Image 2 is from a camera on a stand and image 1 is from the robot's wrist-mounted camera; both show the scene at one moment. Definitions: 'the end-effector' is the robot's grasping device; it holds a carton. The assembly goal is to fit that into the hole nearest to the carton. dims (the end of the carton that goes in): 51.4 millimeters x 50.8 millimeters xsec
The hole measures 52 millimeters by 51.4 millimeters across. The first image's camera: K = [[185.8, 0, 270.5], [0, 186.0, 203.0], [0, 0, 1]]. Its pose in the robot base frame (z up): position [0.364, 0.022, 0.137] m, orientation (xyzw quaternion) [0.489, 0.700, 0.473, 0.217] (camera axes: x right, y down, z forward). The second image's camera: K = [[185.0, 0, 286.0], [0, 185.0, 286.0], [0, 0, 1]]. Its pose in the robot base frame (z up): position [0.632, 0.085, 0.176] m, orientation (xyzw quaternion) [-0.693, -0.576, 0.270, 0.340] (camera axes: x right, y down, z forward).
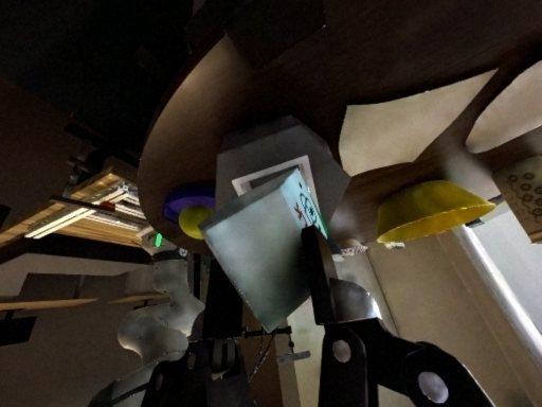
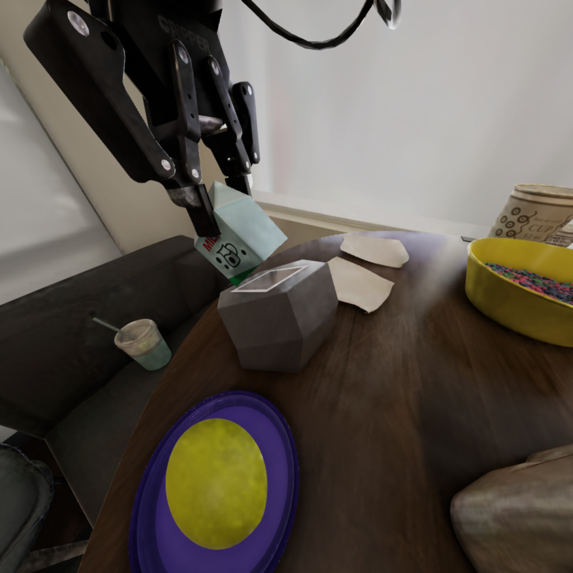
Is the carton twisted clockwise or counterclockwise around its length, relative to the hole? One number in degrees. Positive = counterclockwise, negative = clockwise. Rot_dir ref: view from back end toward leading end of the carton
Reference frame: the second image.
+11.7
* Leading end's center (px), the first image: (282, 212)
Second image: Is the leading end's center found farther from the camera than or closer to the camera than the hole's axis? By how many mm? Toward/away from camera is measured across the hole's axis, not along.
1 mm farther
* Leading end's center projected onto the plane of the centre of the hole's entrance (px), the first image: (279, 199)
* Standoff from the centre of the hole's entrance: 17 mm
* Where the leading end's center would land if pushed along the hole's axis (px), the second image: (268, 278)
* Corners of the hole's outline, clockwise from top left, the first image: (238, 184), (302, 162), (315, 214), (261, 230)
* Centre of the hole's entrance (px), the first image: (279, 200)
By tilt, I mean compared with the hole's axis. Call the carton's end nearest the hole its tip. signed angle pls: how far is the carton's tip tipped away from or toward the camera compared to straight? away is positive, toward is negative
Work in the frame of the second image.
-5.6°
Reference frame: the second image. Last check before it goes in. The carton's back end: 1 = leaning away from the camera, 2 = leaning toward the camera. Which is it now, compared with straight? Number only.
1
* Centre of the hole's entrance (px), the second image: (268, 278)
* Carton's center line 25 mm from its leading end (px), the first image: (273, 226)
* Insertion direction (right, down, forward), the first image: [-0.08, -0.56, 0.83]
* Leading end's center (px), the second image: (262, 262)
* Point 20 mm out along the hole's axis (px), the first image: (282, 215)
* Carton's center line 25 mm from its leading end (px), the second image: (244, 243)
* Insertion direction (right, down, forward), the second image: [0.32, 0.90, 0.28]
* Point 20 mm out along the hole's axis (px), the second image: (261, 260)
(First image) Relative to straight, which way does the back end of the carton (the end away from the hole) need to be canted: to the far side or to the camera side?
Far side
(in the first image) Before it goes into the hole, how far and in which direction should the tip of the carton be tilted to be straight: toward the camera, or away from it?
17.3° toward the camera
